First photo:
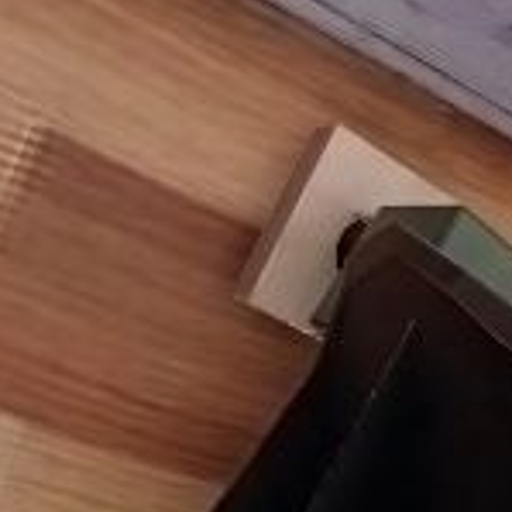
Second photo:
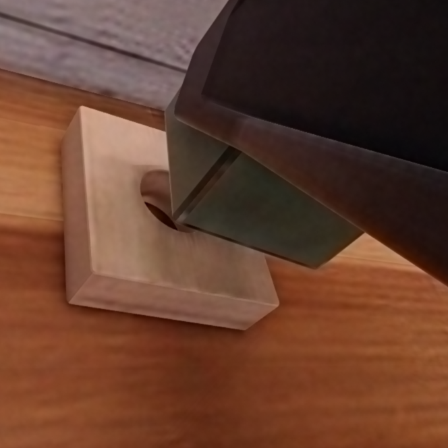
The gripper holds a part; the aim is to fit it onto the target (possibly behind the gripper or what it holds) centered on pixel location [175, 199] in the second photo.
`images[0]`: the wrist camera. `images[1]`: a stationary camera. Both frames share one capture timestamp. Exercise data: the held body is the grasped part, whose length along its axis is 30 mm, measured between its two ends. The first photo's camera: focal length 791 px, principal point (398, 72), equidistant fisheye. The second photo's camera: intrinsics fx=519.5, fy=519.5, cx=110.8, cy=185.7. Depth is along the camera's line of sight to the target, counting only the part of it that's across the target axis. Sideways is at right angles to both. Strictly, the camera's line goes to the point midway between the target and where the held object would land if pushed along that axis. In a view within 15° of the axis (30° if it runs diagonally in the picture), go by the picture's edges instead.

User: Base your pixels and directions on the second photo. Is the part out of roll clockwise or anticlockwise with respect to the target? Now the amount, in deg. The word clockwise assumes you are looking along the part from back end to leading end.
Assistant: 8° clockwise
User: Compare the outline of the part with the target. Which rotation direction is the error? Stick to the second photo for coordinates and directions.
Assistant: Clockwise
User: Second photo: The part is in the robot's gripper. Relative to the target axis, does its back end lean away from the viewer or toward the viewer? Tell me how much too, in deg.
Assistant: 0°
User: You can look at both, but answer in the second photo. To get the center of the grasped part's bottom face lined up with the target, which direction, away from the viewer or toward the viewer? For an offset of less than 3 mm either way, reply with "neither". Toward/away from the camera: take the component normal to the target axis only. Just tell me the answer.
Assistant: Away
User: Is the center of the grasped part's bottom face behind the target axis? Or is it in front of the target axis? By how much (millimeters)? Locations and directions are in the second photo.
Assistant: 5 mm in front
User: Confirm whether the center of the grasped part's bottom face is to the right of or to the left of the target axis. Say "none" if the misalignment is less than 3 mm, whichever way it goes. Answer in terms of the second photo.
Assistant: Right
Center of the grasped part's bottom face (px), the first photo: (394, 300)
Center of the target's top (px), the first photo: (370, 254)
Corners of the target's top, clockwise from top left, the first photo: (337, 122), (475, 210), (402, 376), (248, 302)
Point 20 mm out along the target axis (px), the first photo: (417, 261)
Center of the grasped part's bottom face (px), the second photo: (234, 188)
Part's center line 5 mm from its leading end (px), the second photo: (251, 170)
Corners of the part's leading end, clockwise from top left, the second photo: (161, 111), (282, 160), (317, 275), (169, 225)
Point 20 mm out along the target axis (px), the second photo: (231, 134)
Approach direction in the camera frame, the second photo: [-0.44, 0.62, 0.65]
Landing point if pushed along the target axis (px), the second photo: (191, 233)
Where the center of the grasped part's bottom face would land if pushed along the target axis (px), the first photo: (360, 292)
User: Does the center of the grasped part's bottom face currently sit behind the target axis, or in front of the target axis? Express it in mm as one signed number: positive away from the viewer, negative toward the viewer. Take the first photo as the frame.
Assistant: -1
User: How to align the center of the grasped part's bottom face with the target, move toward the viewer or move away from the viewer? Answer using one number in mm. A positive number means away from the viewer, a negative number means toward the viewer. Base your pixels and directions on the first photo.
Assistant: 1
